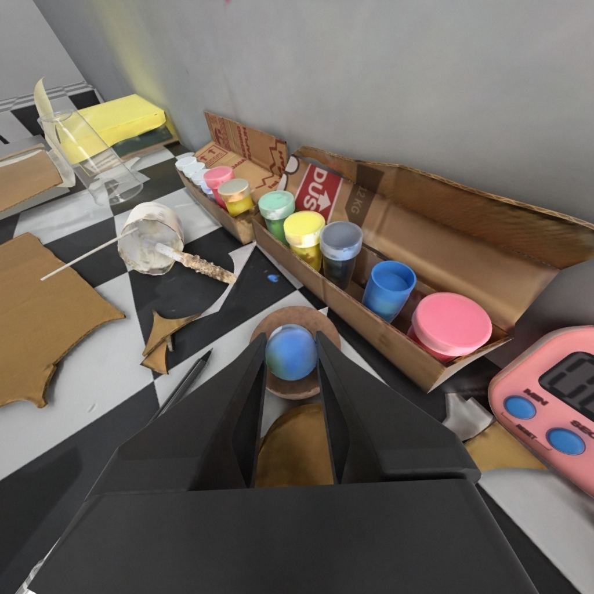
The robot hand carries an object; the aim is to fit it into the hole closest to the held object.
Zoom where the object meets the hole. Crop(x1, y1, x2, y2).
crop(230, 310, 350, 430)
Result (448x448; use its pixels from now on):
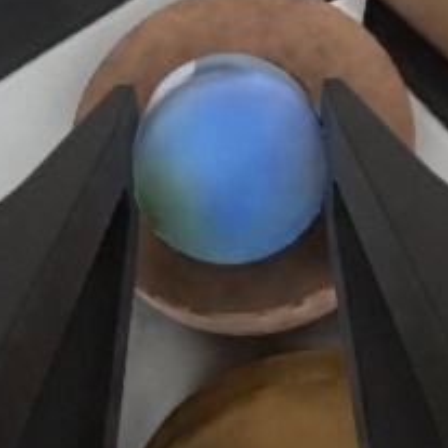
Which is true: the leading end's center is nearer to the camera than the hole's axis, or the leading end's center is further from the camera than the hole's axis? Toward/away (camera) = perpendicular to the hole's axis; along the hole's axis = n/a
nearer
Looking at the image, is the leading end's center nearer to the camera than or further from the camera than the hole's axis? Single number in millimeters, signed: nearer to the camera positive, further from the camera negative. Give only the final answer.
+7.8
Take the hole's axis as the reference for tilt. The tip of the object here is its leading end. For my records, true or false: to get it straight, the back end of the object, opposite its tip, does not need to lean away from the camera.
False
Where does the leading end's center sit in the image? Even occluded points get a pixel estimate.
[228, 143]
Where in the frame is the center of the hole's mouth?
[238, 129]
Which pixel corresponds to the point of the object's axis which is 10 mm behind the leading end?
[231, 163]
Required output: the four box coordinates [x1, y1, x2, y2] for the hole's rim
[157, 55, 321, 212]
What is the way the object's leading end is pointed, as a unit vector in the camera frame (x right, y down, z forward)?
[-0.06, -0.05, 1.00]
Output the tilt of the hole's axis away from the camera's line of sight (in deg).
24
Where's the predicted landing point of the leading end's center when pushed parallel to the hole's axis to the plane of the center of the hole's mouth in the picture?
[239, 173]
